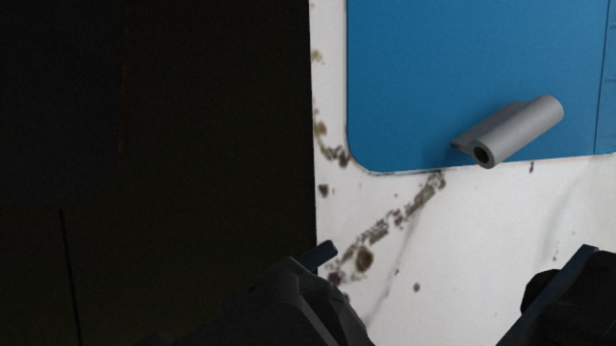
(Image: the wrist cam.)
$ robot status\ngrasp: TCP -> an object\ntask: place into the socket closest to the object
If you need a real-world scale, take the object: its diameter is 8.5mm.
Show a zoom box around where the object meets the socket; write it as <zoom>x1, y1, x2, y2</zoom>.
<zoom>240, 76, 510, 346</zoom>
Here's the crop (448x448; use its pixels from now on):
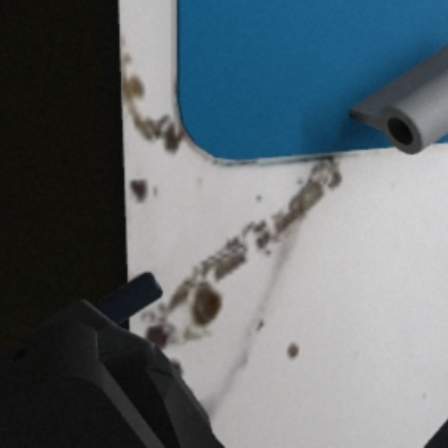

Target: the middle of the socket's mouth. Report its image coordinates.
(399, 131)

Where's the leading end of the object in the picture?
(157, 281)

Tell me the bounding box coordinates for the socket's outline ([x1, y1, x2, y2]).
[387, 117, 412, 145]

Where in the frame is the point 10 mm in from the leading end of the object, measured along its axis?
(127, 300)

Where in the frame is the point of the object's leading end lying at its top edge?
(148, 269)

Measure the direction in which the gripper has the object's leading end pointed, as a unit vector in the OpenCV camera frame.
[0.84, -0.54, -0.01]

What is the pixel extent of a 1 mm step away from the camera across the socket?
1.8

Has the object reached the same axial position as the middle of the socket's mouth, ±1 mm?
No

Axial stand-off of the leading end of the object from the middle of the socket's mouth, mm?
86 mm

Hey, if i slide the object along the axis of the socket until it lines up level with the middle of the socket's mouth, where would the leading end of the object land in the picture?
(383, 128)

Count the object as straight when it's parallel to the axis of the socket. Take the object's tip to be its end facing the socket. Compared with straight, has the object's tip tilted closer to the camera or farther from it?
Closer to the camera.

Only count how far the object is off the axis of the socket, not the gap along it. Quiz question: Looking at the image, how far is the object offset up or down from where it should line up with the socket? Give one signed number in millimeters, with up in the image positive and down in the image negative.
+4 mm

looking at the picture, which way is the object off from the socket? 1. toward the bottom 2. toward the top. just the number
2

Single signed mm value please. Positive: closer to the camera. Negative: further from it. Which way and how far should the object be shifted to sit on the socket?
6
